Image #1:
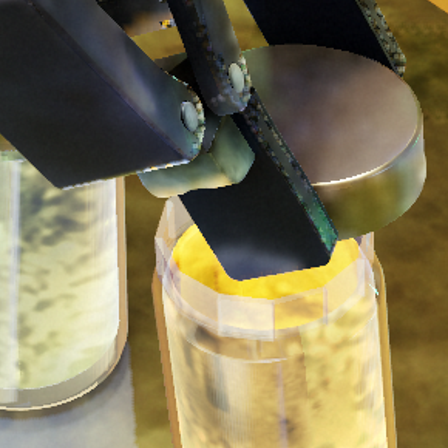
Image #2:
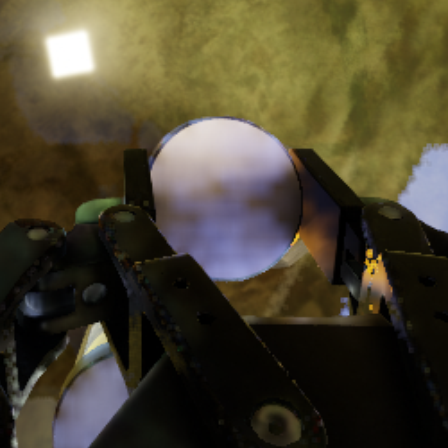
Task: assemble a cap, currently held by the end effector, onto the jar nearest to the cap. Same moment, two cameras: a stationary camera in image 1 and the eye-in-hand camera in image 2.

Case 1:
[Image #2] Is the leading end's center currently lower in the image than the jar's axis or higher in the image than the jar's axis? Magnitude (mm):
3.0 mm higher

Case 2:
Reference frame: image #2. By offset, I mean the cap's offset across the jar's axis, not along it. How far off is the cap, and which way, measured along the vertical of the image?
3.0 mm toward the top

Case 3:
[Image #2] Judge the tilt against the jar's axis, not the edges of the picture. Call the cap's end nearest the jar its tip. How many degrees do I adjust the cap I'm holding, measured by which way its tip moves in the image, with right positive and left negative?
-3°

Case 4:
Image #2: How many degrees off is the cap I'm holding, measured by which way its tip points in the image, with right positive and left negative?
3°

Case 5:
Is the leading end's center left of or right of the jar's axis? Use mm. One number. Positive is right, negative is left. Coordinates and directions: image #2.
-14.8

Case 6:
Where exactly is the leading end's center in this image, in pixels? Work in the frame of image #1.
[302, 167]

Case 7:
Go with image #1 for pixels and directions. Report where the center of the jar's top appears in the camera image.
[264, 229]

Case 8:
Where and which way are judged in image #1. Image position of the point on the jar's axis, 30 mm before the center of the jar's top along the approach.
[262, 103]

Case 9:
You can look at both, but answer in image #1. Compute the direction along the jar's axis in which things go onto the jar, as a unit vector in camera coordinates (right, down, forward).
[0.01, 0.79, 0.62]

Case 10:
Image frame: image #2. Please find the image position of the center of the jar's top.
[262, 203]

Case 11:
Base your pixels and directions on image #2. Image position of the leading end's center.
[216, 193]

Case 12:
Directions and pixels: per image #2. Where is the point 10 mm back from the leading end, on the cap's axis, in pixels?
[220, 194]

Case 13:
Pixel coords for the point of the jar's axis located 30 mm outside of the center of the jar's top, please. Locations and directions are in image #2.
[295, 208]

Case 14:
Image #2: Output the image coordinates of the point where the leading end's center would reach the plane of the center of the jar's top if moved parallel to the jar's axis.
[214, 193]

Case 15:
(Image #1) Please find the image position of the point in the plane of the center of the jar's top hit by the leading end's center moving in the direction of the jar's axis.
[302, 180]

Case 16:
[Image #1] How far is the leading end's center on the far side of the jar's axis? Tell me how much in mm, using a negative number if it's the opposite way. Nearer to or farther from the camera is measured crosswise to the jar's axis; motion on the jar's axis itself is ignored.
13.3

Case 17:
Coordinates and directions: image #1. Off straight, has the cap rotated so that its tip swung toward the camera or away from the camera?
Toward the camera

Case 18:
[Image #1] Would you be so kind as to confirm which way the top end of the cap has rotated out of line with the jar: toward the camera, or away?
Away
